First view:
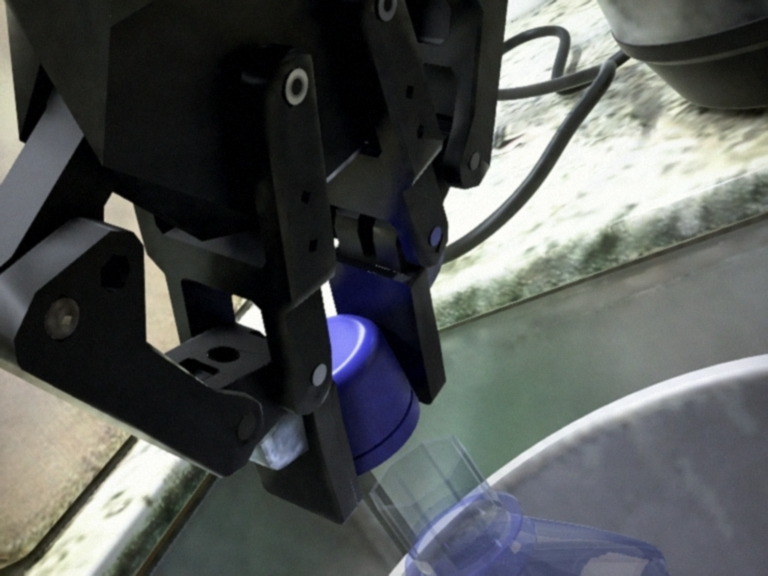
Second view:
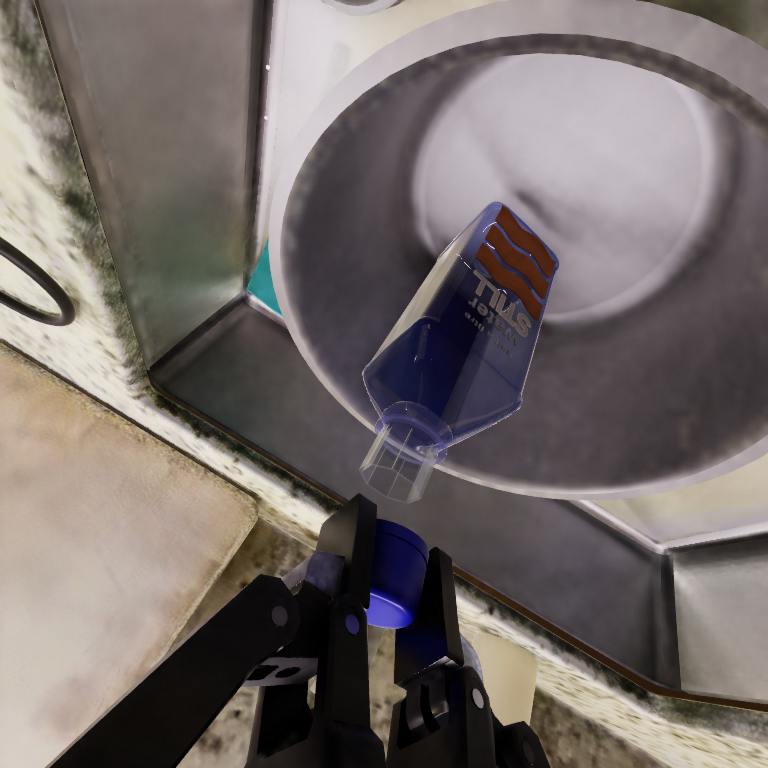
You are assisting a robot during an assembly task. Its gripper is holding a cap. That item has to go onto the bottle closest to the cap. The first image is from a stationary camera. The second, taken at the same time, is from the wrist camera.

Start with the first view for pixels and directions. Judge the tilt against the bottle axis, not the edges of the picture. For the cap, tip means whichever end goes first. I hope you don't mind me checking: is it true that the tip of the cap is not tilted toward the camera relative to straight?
Yes

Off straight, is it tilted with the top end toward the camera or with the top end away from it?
Top toward

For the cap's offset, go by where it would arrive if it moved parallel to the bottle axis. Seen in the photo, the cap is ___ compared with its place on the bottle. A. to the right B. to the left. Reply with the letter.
B

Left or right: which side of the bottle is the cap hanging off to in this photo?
left

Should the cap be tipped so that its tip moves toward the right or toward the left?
Its tip should move toward the right.

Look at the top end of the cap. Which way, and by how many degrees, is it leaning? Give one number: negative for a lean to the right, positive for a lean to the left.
-5°

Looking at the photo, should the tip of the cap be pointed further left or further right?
It should be pointed further right.

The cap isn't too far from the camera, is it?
No, it isn't.

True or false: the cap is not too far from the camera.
True

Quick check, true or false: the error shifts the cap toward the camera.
True
